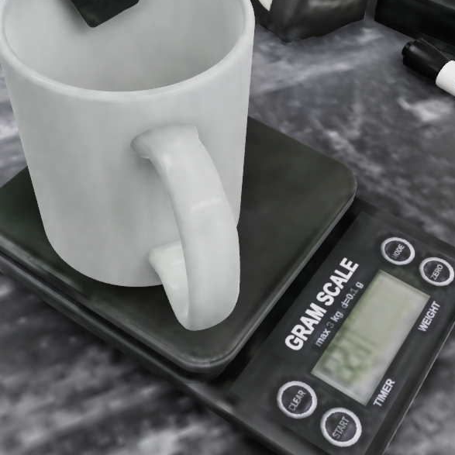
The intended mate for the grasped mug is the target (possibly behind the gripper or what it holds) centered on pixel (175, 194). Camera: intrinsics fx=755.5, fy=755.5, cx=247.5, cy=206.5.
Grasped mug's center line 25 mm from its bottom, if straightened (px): (141,166)
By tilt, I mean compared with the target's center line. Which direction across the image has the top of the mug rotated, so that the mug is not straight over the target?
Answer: Left
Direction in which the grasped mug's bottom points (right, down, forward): [-0.05, 0.65, 0.76]
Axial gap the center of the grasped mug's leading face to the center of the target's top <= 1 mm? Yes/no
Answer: No
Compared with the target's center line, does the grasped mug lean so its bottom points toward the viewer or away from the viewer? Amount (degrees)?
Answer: 0°
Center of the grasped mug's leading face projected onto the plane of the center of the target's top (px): (143,229)
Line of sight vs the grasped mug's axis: 40°
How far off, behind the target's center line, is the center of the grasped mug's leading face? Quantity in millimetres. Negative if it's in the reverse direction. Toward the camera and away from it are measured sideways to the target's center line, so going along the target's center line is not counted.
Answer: -19
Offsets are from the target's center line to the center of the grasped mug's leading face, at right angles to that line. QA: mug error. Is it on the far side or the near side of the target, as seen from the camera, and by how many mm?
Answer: Near side, 19 mm
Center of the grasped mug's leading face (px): (142,208)
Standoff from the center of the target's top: 13 mm
